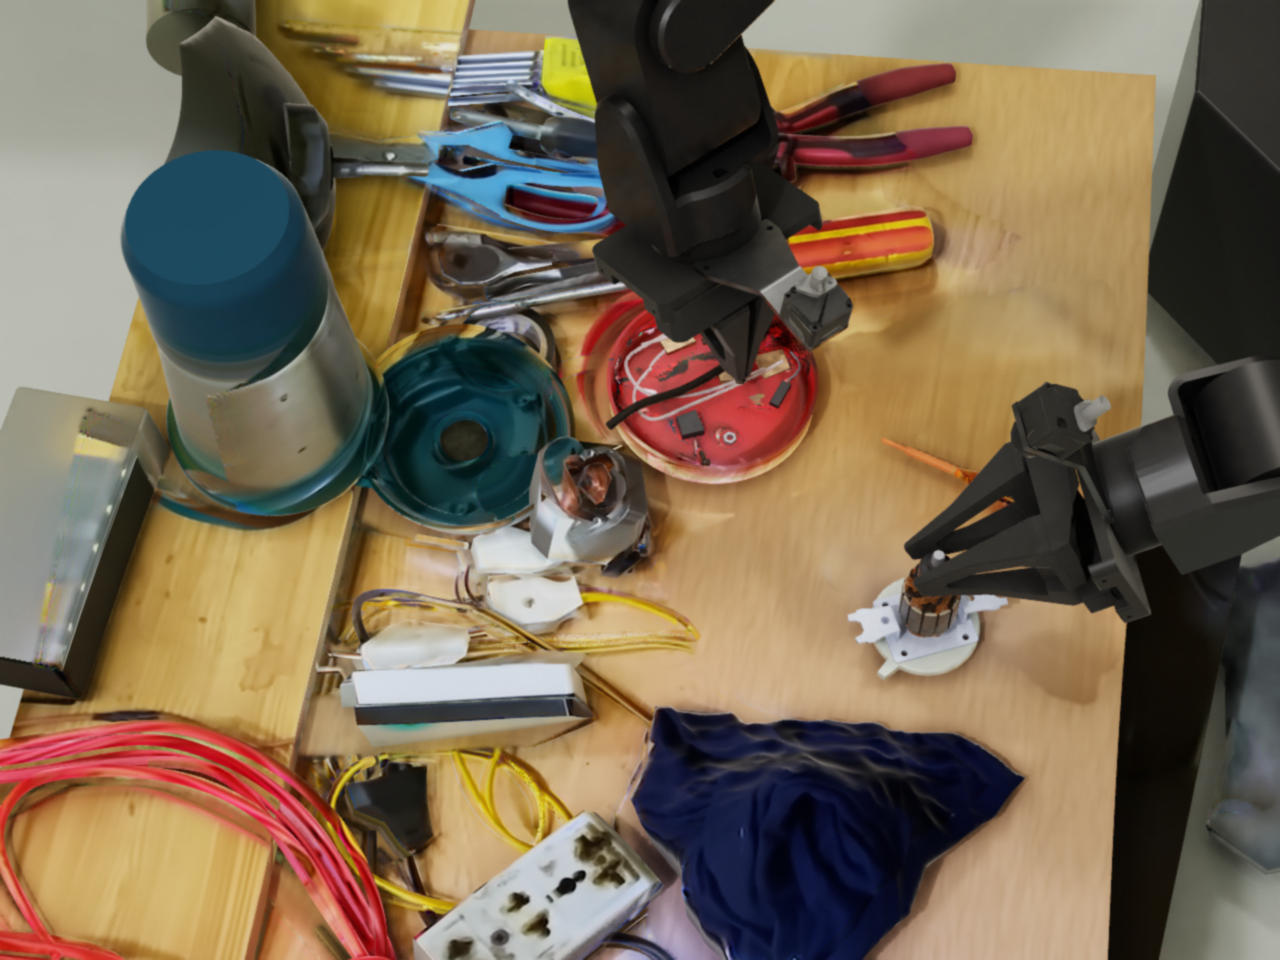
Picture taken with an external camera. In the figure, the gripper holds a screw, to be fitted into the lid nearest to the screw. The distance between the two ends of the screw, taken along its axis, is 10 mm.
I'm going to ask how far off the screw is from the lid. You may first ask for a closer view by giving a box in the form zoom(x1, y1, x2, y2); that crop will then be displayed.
zoom(490, 70, 1020, 600)
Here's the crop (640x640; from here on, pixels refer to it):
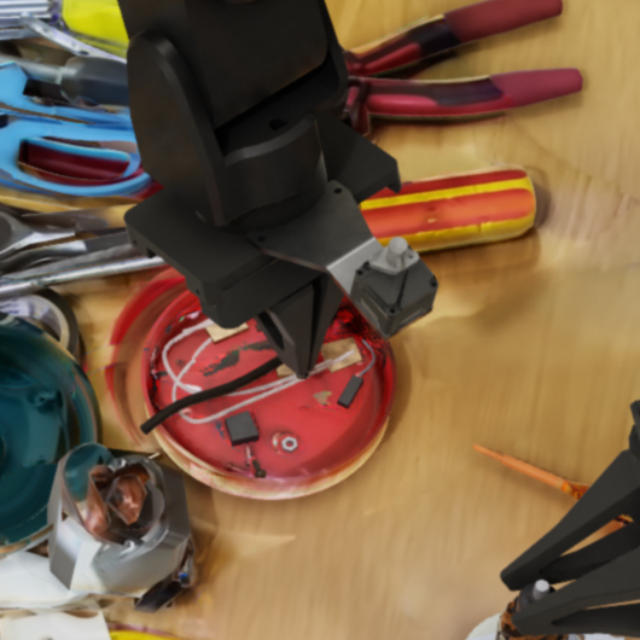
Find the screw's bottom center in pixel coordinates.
(302, 375)
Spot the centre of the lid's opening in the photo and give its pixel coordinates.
(268, 373)
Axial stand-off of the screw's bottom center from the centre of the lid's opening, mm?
0.6 mm
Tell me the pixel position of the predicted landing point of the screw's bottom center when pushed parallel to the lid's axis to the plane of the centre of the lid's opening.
(302, 376)
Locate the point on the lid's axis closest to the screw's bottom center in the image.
(268, 373)
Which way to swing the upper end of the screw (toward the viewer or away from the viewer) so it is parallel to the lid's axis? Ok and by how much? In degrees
Can't tell exactly from this view: probably between 14.0° toward and 28.0° away. I'd look again from closer, or from another side.
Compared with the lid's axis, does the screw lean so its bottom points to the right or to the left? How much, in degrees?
Can't tell exactly from this view: somewhere between 15.0° left and 27.0° right. A closer look or another angle would help.
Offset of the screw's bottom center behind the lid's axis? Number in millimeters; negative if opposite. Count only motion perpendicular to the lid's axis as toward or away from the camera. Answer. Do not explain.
-0.3
